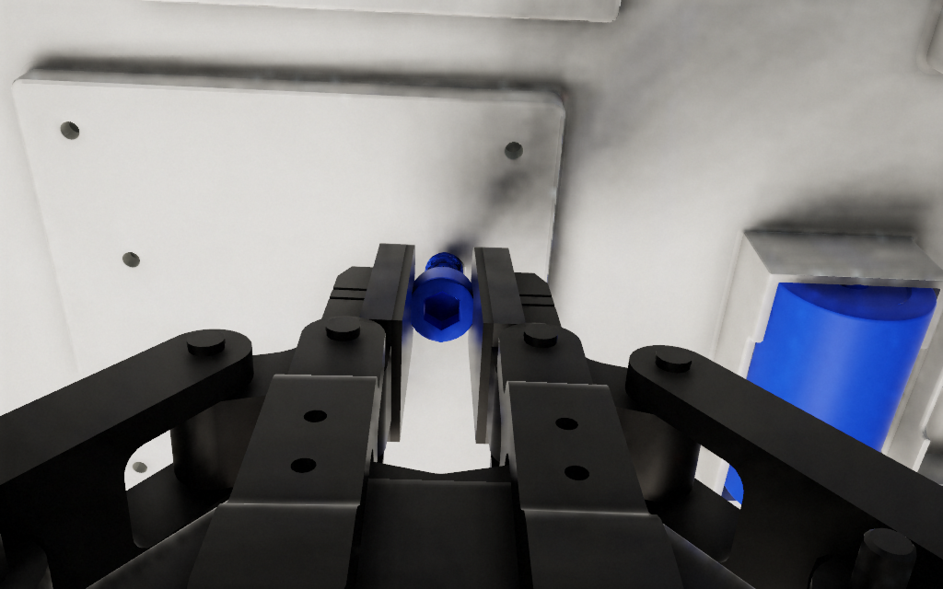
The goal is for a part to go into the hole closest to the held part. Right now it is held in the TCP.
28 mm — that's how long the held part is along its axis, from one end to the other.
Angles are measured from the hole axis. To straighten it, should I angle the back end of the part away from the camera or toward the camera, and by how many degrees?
Away from the camera, 13 degrees
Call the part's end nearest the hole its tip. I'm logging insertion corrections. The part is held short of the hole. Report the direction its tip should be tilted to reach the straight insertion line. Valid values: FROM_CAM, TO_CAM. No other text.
TO_CAM
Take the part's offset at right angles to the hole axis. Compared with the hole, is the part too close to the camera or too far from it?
Too close
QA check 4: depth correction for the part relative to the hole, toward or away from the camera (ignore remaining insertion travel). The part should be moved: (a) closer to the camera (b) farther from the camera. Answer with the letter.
b
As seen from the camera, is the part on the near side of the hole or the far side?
near
